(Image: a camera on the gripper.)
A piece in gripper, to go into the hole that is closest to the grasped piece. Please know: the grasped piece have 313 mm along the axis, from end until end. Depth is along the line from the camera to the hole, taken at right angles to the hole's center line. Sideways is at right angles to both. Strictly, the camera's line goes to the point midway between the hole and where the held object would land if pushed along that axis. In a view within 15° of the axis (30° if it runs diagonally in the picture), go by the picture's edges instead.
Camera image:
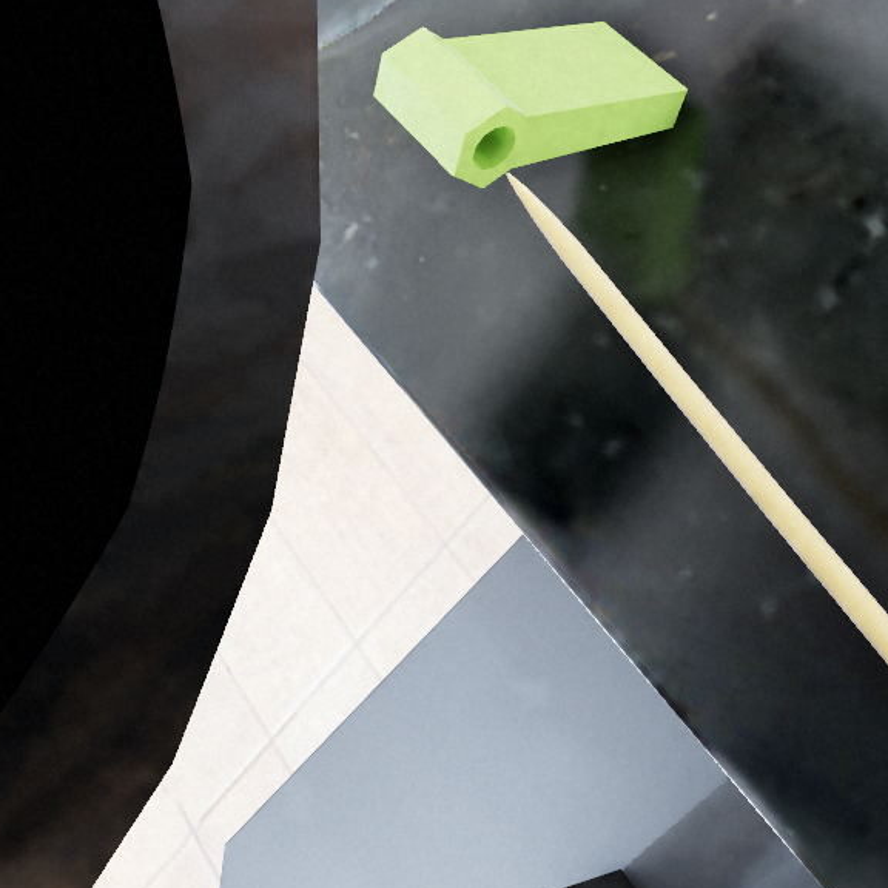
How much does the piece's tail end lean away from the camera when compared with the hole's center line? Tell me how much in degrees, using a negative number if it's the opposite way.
-4

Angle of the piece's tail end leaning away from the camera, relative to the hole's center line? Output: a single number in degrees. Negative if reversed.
-4

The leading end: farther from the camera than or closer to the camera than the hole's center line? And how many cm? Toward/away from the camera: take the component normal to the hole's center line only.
0.0 cm

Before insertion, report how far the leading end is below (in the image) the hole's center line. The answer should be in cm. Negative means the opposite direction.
0.2

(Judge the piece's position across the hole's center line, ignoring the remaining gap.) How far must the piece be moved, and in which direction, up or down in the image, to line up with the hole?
2 mm up

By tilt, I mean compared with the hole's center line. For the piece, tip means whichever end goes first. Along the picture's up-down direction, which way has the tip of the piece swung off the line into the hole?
Upward

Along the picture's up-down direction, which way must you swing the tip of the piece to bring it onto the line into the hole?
Downward

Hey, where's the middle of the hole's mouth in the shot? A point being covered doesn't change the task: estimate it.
[494, 148]

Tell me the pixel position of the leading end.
[507, 174]

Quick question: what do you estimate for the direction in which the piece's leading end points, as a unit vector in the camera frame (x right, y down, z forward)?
[-0.49, -0.64, 0.58]

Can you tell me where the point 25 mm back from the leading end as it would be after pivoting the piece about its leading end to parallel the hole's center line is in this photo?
[593, 257]

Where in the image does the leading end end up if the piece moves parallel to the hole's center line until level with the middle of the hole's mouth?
[487, 154]
